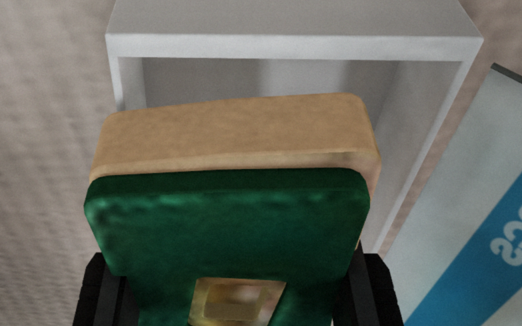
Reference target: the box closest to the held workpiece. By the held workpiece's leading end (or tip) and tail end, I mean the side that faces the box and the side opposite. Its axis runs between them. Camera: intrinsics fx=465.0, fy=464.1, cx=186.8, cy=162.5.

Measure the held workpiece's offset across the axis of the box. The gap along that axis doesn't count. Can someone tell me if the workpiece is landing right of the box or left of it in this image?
It's landing left of it.
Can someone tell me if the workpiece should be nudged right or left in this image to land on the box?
It should be nudged right.
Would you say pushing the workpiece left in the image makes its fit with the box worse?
Yes
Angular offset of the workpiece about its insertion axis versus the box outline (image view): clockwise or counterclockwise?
counterclockwise
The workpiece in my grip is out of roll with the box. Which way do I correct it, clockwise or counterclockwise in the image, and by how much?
Clockwise, by 5°.
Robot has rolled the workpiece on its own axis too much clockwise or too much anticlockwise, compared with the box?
anticlockwise
